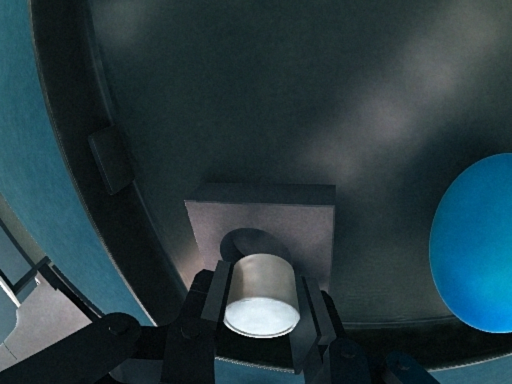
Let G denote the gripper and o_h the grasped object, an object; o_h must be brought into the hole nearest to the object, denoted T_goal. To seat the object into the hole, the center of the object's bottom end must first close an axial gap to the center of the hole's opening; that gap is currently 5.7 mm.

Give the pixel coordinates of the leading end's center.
[263, 275]

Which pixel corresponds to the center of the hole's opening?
[254, 258]

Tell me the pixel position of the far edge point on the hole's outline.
[246, 280]

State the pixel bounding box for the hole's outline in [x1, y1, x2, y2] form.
[219, 227, 292, 283]

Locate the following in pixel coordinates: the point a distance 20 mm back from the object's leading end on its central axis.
[261, 312]

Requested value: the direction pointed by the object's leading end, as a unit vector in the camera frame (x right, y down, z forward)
[0.06, -0.49, 0.87]

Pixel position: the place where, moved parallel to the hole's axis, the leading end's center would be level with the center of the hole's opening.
[266, 266]

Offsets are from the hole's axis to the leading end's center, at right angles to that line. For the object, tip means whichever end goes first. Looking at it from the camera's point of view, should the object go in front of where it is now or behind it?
front

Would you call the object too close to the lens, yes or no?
No

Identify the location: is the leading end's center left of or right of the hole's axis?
right

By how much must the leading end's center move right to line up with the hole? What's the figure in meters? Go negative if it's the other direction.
-0.0062

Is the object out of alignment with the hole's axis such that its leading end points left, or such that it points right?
left

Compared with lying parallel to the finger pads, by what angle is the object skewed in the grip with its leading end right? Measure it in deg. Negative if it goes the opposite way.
0
